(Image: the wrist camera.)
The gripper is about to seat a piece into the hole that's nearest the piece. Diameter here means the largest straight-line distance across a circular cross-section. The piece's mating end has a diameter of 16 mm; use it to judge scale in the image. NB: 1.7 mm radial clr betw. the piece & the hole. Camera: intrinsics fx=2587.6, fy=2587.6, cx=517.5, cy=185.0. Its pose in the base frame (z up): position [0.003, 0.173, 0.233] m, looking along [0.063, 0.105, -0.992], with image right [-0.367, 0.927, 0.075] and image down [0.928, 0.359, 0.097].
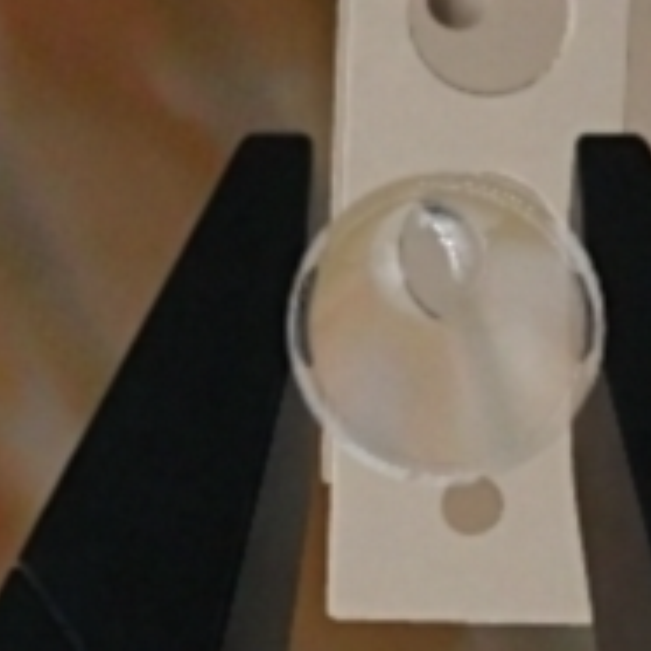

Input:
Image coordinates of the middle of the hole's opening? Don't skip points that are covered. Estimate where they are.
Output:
(481, 252)
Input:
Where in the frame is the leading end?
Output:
(428, 257)
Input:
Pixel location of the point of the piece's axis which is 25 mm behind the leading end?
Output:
(429, 262)
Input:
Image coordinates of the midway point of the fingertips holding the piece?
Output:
(419, 185)
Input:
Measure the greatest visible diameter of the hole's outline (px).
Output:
163
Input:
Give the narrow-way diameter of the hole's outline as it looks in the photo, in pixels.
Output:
160
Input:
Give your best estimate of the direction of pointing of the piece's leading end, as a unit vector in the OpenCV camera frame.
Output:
[-0.04, 0.01, 1.00]
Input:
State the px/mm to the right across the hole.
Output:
8.3
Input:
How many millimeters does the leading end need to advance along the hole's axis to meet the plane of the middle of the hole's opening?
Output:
Can't tell exactly from nearly end-on: probably 0 to 17 mm. A side view would settle it.
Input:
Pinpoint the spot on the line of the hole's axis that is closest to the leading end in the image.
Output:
(483, 255)
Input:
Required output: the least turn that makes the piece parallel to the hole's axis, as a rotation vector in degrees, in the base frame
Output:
[-4, 5, 0]
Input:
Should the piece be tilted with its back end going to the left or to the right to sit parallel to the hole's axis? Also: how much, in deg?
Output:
2° right
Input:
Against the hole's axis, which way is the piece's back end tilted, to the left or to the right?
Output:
left
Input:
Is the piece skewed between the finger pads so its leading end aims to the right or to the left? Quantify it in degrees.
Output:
0°
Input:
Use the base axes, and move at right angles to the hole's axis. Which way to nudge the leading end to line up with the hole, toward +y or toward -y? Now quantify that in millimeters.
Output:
6 mm +y
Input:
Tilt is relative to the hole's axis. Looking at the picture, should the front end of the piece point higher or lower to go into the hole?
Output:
higher
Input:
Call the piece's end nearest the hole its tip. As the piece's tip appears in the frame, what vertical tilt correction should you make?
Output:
Tip tilted up
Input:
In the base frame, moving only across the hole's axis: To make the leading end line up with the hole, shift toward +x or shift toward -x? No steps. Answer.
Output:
-x
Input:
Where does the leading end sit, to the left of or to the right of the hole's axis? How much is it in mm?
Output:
7 mm left
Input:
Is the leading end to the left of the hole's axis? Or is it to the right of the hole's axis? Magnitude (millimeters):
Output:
7 mm left
